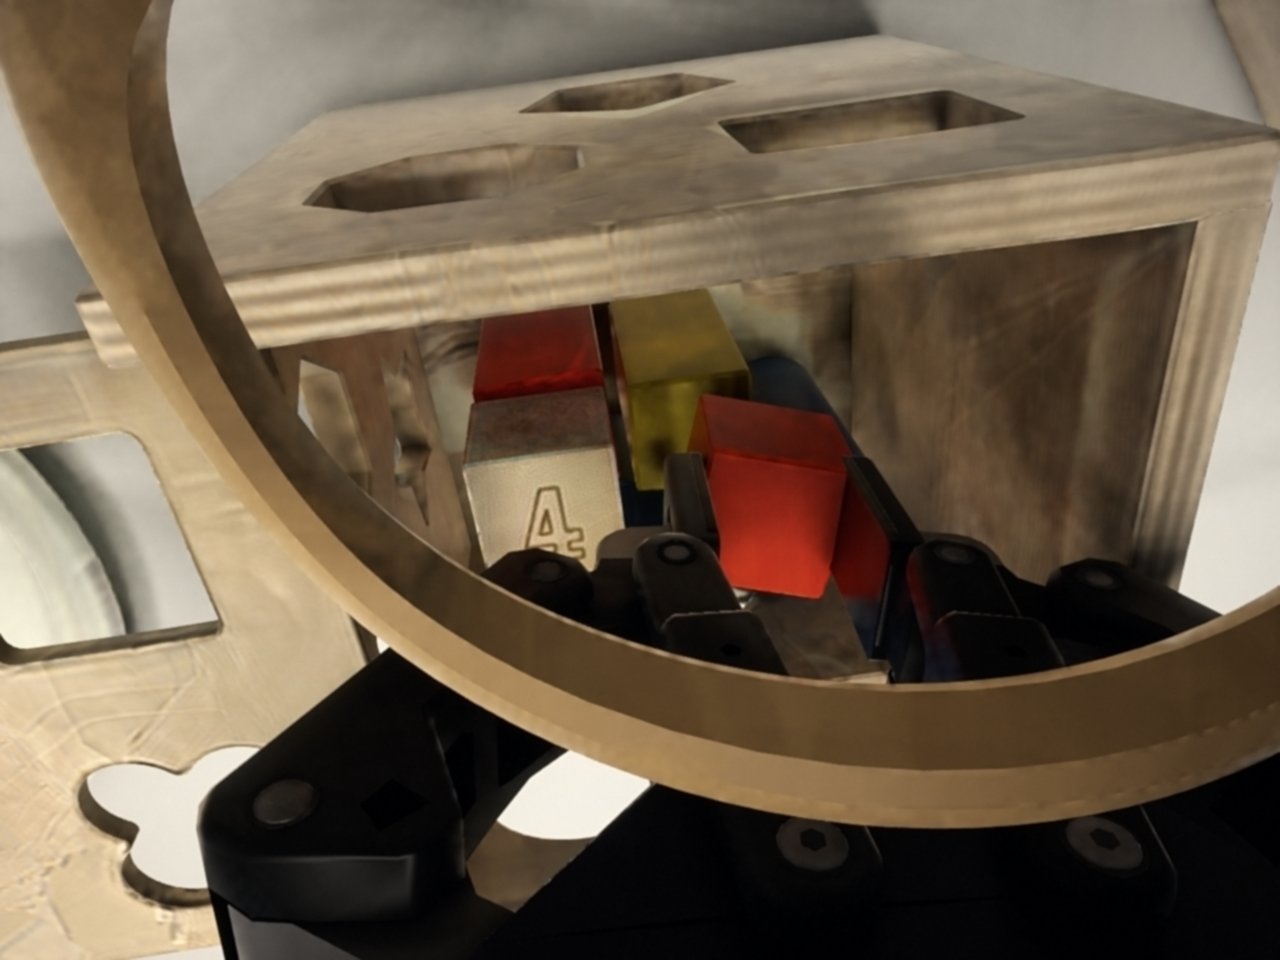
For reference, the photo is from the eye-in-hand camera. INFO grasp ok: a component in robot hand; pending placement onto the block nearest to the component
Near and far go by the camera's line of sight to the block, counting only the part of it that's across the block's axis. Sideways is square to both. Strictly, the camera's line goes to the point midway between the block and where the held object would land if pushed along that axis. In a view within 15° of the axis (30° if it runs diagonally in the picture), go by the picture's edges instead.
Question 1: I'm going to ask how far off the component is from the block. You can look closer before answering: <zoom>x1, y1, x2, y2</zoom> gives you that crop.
<zoom>560, 290, 910, 640</zoom>
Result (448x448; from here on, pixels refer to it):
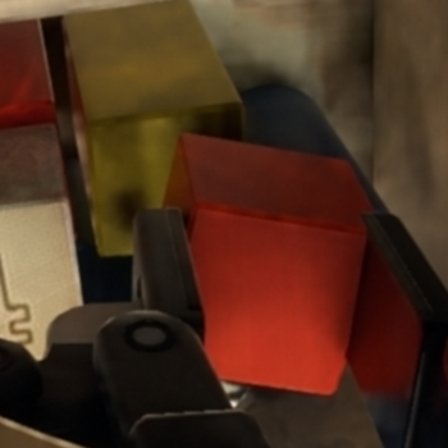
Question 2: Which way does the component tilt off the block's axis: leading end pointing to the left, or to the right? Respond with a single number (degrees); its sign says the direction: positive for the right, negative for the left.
4
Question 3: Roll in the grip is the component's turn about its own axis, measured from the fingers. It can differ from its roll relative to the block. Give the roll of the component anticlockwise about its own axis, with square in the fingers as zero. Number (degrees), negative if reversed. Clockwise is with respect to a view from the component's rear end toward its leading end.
-9
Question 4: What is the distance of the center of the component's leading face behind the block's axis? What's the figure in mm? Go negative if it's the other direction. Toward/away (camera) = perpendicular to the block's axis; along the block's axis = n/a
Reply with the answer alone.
3.7
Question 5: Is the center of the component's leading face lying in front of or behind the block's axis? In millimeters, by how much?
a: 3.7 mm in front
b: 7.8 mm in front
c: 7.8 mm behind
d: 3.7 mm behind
d
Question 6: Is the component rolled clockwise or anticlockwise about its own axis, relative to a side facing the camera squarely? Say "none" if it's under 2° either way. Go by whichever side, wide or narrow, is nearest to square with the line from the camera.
Clockwise
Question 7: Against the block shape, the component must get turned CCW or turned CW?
CCW
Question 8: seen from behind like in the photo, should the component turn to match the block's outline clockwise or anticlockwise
anticlockwise
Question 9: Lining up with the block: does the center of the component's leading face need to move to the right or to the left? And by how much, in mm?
9.5 mm left
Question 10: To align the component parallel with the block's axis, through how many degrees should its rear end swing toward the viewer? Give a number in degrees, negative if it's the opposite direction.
-4
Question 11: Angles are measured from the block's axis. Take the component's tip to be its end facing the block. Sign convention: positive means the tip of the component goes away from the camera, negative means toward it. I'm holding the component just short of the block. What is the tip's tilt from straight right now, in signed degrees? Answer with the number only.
4
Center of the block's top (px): (170,184)
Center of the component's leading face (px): (243,222)
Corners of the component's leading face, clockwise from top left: (179,129), (350,159), (303,307), (142,282)
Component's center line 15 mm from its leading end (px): (255,265)
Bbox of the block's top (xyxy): [83, 101, 250, 262]
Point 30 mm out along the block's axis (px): (200,273)
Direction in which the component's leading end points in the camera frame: [-0.02, -0.46, 0.89]
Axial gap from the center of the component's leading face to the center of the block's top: 14.5 mm
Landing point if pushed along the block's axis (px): (227,182)
